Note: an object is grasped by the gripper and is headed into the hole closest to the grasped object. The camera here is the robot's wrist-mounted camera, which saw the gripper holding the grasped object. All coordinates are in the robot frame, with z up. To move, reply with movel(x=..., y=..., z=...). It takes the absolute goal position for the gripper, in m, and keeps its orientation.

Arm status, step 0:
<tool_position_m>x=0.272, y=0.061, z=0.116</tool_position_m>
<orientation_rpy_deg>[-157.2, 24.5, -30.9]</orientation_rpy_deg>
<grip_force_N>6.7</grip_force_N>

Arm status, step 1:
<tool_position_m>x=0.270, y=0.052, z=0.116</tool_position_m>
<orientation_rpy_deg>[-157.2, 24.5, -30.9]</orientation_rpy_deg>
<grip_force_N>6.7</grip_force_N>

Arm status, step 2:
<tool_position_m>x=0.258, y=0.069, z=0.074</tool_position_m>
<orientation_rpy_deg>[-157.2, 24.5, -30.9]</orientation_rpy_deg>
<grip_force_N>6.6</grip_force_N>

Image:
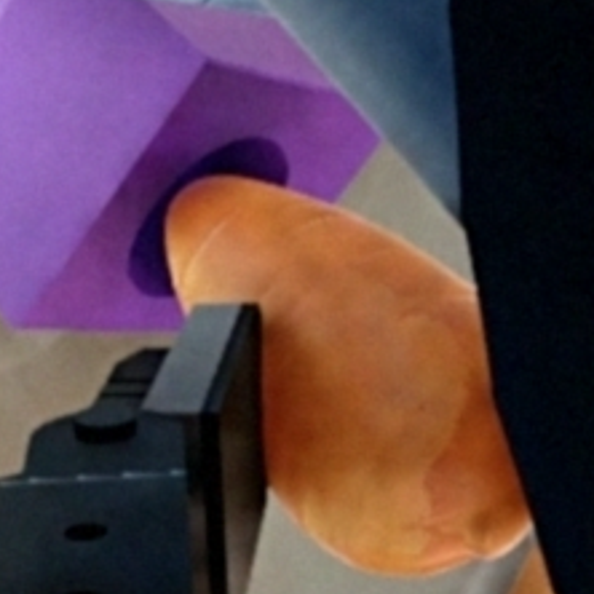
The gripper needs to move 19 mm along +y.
movel(x=0.258, y=0.088, z=0.074)

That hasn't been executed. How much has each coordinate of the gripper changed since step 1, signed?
x=-0.012, y=0.017, z=-0.042
